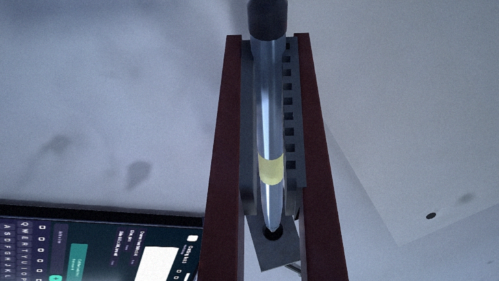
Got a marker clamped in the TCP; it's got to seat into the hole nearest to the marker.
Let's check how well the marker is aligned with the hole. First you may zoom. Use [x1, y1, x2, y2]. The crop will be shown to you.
[210, 180, 310, 280]
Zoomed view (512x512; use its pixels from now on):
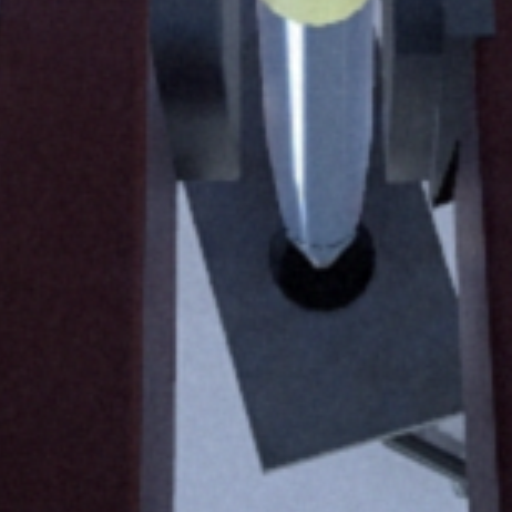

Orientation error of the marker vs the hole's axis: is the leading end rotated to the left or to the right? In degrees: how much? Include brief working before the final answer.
Leading end at [322, 256]
30 mm back along its center line: [318, 106]
If it were straight, that would be at [317, 234]
The difference has a component of 2.5 px to the right
At about 12.75 px/mm, that's 2.5 / 12.75 = 0.2 mm
Its back end leans asin(0.2 / 30) = 0° that way
Answer: 0°

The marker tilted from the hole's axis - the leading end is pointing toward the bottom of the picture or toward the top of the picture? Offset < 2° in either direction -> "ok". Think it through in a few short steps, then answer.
Leading end at [322, 256]
30 mm back along its center line: [318, 106]
If it were straight, that would be at [317, 234]
The difference has a component of 130.6 px toward the top of the picture
At about 12.95 px/mm, that's 130.6 / 12.95 = 10.1 mm
Its back end leans asin(10.1 / 30) = 20° that way, so its leading end points toward the bottom of the picture
Answer: Down

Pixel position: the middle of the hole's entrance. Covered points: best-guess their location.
[321, 256]

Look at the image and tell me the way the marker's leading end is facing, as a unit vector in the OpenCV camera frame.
[0.05, 0.56, 0.82]

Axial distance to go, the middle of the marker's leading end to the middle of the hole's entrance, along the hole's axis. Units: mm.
Hard to tell from nearly end-on: roughly 0 to 14 mm. A side view would settle it.

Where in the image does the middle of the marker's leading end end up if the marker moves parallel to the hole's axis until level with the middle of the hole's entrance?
[322, 257]

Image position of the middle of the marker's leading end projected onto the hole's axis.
[321, 255]

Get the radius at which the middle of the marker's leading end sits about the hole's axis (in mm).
0.1 mm

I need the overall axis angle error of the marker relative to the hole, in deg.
20°
